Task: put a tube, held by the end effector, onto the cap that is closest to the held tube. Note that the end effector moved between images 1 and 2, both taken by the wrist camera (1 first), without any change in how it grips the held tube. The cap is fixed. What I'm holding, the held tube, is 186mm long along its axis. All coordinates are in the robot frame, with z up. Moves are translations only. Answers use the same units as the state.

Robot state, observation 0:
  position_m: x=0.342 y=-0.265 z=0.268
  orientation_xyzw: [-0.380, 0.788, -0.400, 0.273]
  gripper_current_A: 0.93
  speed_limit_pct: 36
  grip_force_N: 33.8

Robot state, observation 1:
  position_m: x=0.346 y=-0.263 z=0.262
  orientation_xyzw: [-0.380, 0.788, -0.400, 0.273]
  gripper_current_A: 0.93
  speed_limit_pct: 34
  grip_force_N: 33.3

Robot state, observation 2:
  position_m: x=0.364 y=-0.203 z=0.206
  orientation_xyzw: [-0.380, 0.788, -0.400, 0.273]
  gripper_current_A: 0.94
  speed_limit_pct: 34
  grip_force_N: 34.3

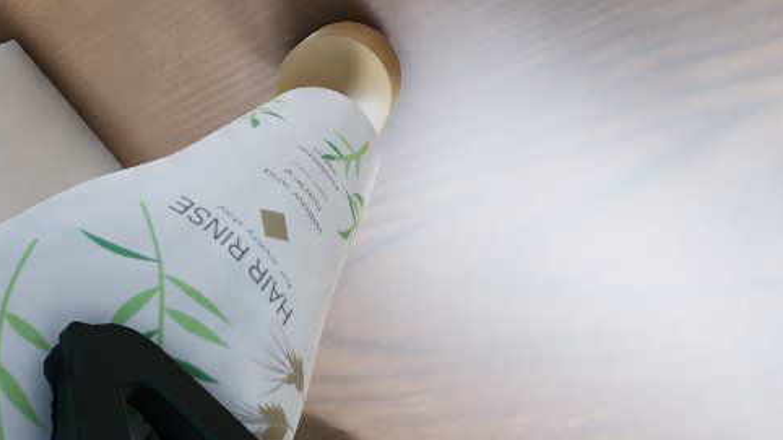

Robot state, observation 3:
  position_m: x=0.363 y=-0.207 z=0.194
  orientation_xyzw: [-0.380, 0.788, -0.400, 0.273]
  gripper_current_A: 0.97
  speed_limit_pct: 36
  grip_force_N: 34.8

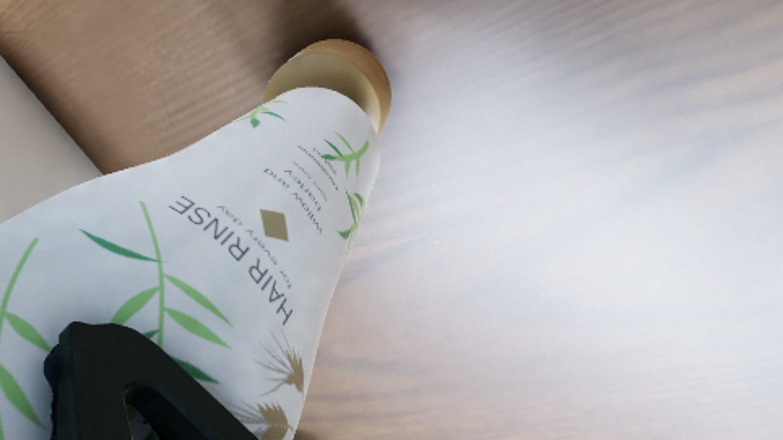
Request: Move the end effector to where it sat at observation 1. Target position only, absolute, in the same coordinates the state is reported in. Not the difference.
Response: x=0.346 y=-0.263 z=0.262
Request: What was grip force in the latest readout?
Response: 34.8 N
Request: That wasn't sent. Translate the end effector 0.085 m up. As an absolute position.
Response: x=0.363 y=-0.207 z=0.279
